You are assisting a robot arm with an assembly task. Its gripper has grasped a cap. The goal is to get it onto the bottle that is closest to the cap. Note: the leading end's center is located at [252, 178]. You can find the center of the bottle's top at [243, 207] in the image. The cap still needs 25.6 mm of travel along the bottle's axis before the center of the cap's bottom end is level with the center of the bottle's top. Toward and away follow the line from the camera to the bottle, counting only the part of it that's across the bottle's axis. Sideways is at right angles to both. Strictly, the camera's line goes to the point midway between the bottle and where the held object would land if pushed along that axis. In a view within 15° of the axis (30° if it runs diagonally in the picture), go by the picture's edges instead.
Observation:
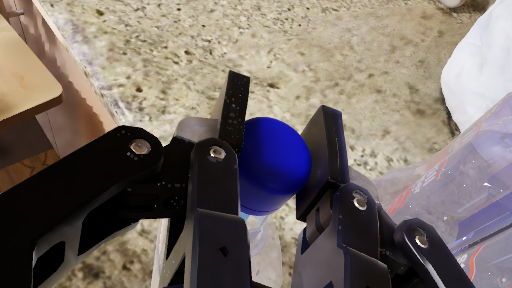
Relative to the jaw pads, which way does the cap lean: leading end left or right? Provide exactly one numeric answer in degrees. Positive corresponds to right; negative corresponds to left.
-1

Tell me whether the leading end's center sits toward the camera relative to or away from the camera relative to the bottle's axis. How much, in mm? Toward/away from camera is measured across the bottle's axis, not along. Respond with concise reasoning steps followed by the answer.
Leading end at [252, 178], bottle at [243, 207]
Gap along the axis ≈ 25.6 mm
Pushed straight on, it lands at [237, 207]
Its miss has a component of 3.1 px toward the camera
Scale that way ≈ 2.17 px/mm
Offset = 3.1 / 2.17 = 1.4 mm
So: Toward, 1.4 mm

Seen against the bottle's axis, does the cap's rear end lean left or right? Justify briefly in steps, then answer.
Leading end at [252, 178]
20 mm back along its center line: [275, 149]
If it were straight, that would be at [267, 148]
The difference has a component of 8.1 px right
At about 3.11 px/mm, that's 8.1 / 3.11 = 2.6 mm
Its rear end leans asin(2.6 / 20) = 7° that way, so its leading end points left
So: Right

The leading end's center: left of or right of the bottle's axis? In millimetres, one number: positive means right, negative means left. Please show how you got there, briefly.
Leading end at [252, 178], bottle at [243, 207]
Gap along the axis ≈ 25.6 mm
Pushed straight on, it lands at [237, 207]
Its miss has a component of 4.7 px left
Scale that way ≈ 2.42 px/mm
Offset = 4.7 / 2.42 = 1.9 mm
So: -1.9

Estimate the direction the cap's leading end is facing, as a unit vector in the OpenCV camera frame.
[-0.38, 0.53, 0.76]

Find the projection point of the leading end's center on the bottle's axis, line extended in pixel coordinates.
[258, 177]
